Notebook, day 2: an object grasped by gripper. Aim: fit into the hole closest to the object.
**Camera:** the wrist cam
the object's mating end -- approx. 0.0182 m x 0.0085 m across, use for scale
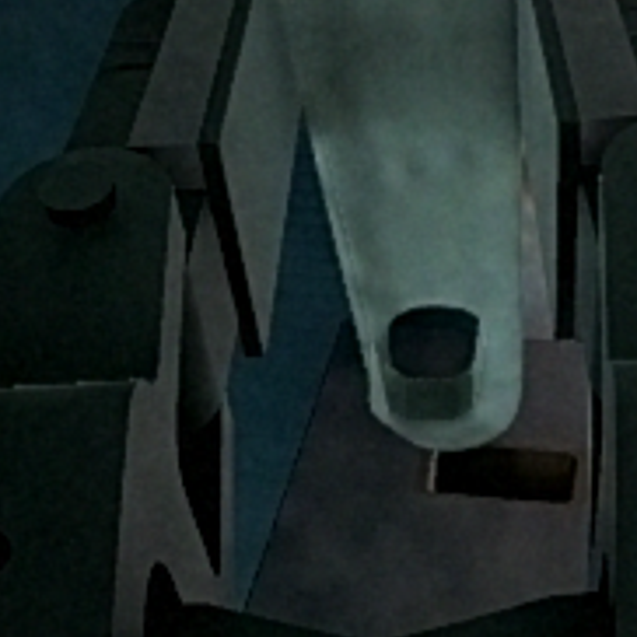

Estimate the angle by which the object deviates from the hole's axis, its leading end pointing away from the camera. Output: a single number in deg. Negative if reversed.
8.8
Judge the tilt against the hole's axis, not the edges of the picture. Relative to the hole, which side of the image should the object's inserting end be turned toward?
Left
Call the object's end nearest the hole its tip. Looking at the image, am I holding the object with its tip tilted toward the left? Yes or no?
No
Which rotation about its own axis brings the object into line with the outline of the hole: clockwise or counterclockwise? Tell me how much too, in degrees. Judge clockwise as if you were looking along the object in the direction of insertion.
clockwise, 7.5°
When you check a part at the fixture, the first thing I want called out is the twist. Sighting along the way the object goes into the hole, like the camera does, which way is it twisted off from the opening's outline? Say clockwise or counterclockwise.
counterclockwise
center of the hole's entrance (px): [504, 472]
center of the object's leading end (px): [453, 430]
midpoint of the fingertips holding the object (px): [399, 33]
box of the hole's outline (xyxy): [426, 440, 579, 504]
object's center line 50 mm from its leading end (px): [422, 127]
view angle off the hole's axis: 44.1°
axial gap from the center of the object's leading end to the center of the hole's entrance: 8 mm
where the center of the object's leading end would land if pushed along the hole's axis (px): [450, 473]
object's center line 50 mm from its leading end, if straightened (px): [471, 88]
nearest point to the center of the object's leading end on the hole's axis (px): [508, 429]
